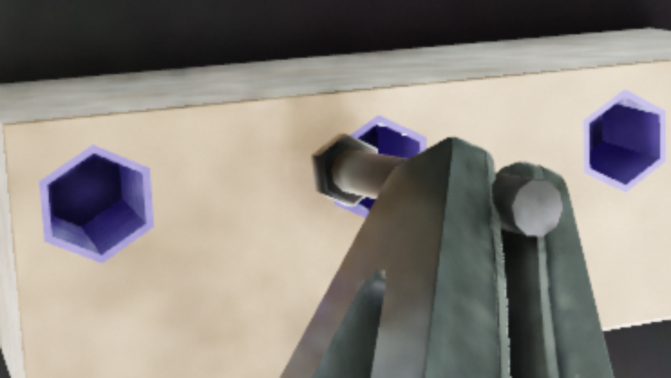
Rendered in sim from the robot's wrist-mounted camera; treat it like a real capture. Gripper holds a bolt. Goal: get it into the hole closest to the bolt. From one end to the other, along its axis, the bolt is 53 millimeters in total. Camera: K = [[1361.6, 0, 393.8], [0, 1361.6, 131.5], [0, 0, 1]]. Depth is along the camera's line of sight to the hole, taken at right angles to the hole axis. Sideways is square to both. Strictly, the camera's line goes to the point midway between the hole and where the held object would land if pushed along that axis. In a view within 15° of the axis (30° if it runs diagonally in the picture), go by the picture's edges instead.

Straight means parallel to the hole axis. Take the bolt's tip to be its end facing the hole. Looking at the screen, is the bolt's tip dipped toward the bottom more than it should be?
Yes
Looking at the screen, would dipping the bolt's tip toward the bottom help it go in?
No
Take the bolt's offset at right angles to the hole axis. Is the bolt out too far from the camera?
No
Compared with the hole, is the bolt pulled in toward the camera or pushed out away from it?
Pulled in
